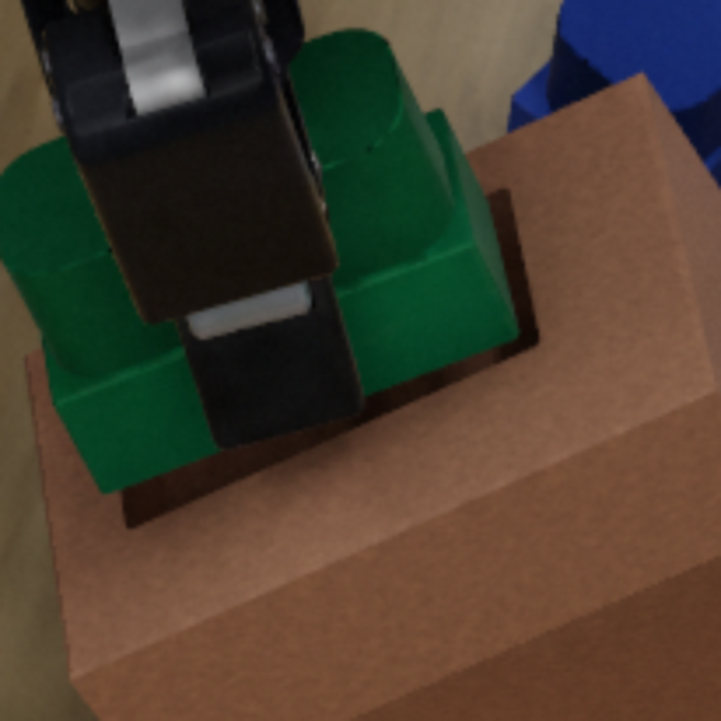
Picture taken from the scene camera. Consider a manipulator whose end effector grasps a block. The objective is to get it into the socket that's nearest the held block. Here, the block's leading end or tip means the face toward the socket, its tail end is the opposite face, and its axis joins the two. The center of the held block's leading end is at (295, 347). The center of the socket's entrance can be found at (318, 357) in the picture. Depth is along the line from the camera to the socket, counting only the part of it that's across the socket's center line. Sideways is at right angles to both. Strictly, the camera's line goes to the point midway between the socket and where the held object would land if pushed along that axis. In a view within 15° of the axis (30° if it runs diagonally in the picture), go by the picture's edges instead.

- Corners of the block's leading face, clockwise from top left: (76, 356), (487, 199), (521, 338), (101, 497)
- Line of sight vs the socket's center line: 50 degrees
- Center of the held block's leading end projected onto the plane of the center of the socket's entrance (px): (310, 367)
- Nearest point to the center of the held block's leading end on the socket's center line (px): (304, 338)
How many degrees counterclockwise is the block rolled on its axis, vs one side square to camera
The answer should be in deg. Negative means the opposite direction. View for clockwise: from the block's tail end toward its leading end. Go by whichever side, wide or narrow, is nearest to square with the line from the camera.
-10
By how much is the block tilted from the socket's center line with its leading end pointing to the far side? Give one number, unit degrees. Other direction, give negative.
-1
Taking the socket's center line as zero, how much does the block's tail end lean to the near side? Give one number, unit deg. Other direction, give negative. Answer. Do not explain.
-1
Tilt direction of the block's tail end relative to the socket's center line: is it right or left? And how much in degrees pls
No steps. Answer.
Right, 7 degrees
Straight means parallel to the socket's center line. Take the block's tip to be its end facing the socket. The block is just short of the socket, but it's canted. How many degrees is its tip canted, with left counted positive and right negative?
+7°
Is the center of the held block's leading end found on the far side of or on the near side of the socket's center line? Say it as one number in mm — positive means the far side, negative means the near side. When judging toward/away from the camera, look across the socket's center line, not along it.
-0.6
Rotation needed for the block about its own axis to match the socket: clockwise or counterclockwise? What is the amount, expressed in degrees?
Clockwise, 2 degrees
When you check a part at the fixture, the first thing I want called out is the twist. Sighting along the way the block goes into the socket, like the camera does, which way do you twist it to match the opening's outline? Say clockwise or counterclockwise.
clockwise
